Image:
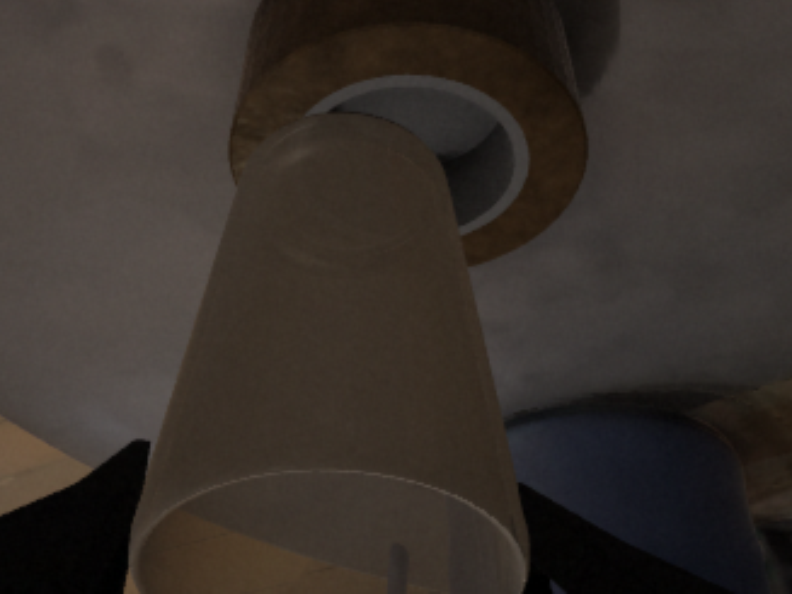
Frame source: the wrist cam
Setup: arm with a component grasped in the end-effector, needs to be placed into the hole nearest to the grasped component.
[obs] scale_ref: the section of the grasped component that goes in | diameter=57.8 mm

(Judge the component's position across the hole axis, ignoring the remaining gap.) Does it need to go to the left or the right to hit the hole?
right
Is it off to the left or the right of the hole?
left
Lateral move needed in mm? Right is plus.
17 mm
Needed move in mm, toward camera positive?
-5 mm
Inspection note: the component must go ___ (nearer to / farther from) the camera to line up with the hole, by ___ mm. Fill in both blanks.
Farther from, 5 mm
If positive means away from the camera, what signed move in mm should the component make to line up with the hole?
+5 mm
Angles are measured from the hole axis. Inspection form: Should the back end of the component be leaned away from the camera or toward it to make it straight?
The back end should be leaned 7° away from the camera.
